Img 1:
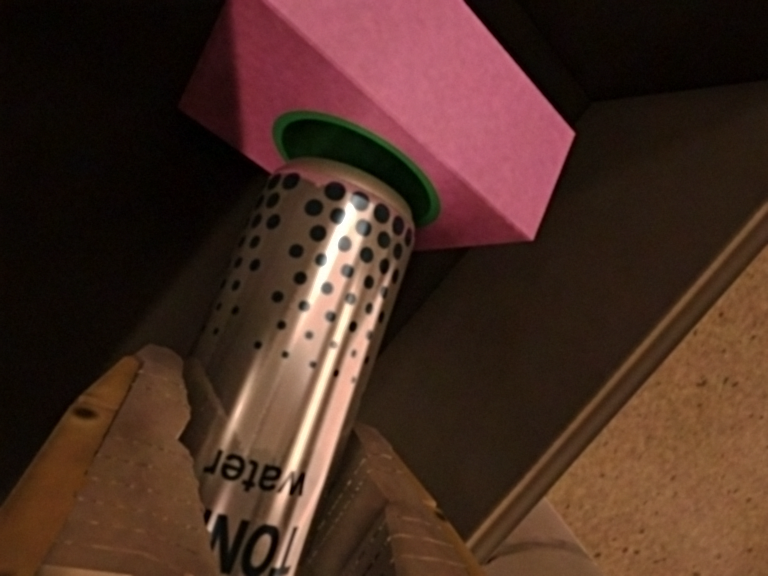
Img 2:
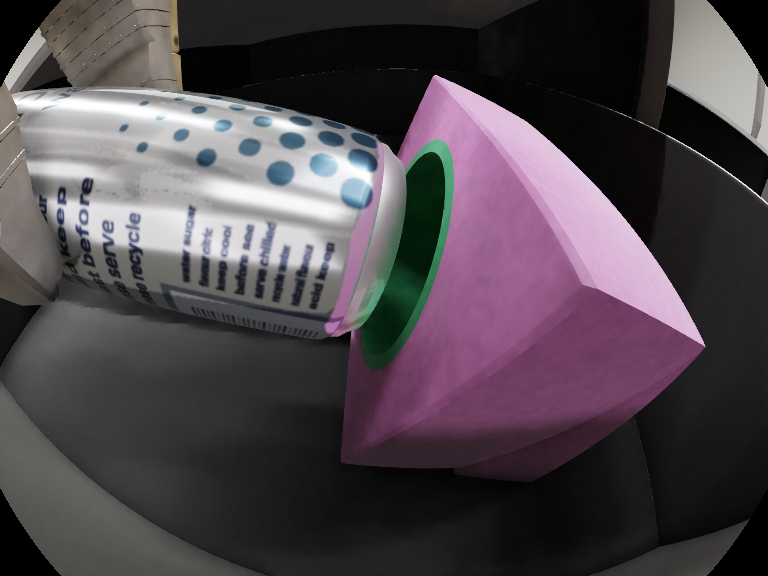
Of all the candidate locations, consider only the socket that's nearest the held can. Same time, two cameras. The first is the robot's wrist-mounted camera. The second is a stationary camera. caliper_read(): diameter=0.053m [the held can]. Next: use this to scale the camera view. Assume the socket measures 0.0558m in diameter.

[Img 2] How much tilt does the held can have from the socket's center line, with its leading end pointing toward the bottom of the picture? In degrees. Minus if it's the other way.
-1.3

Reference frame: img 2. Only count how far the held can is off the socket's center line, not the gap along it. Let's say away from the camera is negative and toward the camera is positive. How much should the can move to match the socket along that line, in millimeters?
-0.7 mm

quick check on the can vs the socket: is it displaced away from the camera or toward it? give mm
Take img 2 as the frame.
toward the camera, 0.7 mm

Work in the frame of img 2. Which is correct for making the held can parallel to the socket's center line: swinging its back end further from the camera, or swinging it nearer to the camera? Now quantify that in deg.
5.9 degrees further
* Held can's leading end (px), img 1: (347, 195)
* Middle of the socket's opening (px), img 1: (355, 177)
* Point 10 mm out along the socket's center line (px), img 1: (342, 201)
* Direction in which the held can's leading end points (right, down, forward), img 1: [0.32, -0.92, 0.24]
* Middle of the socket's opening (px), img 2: (394, 251)
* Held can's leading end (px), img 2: (369, 242)
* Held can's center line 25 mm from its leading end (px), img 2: (274, 219)
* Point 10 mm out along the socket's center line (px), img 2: (359, 240)
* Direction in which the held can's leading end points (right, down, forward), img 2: [0.92, 0.20, 0.34]
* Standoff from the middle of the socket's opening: 7.4 mm
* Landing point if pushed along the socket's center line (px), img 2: (395, 250)
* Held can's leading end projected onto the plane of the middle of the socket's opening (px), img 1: (357, 177)
